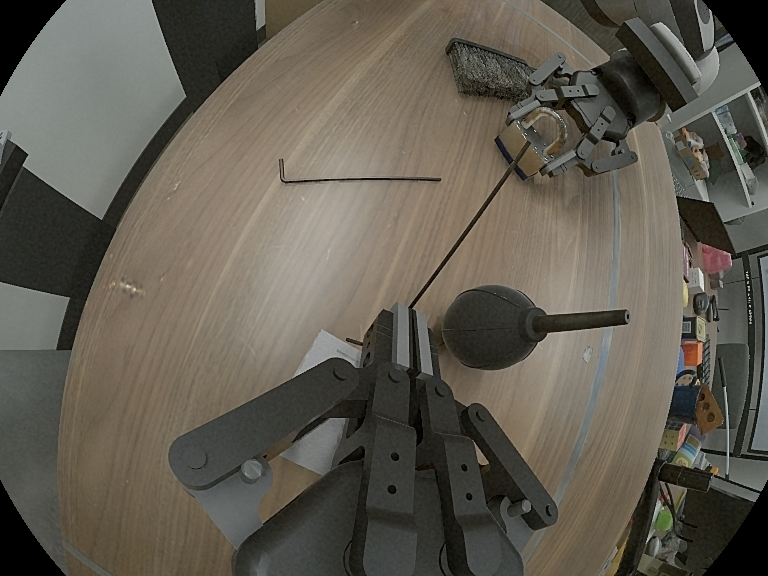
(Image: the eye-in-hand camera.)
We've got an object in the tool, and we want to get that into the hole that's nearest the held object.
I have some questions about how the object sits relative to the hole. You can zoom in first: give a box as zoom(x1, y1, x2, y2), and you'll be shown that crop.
zoom(270, 250, 420, 400)
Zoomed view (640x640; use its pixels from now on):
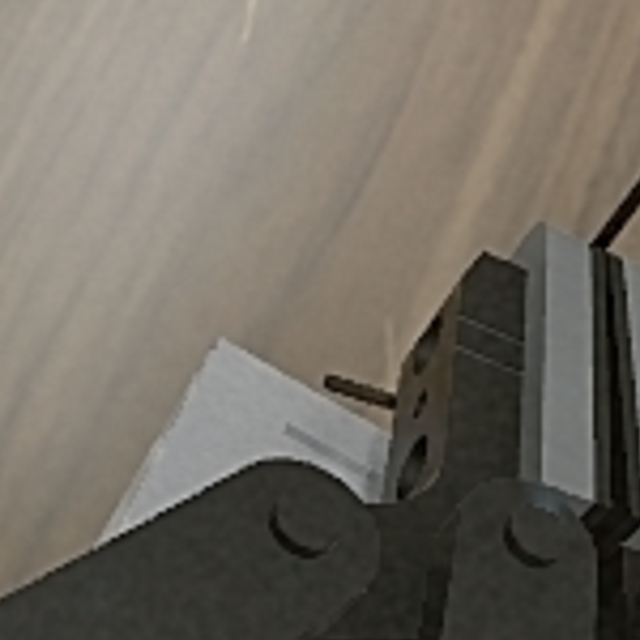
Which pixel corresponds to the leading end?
[393, 410]
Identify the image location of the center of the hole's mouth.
[356, 467]
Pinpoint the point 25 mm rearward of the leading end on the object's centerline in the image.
[493, 269]
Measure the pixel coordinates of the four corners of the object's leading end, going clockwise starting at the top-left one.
[320, 384], [462, 423], [463, 434], [320, 395]
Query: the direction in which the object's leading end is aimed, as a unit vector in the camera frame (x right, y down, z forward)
[-0.47, 0.71, 0.52]
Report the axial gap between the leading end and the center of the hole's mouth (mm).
8
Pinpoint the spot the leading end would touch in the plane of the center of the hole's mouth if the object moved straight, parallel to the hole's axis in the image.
[359, 457]
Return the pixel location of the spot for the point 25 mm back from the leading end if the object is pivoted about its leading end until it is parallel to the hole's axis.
[507, 247]
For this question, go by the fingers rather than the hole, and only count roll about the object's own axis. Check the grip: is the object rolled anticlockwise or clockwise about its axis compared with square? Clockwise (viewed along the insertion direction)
anticlockwise
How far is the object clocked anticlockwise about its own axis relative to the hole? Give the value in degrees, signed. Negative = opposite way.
+16
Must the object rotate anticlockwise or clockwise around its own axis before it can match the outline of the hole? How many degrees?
16° clockwise
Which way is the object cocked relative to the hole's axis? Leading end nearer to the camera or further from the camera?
further
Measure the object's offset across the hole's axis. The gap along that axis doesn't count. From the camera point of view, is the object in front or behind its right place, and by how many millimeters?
Behind, 2 mm
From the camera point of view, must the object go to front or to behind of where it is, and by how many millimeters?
To front, 2 mm
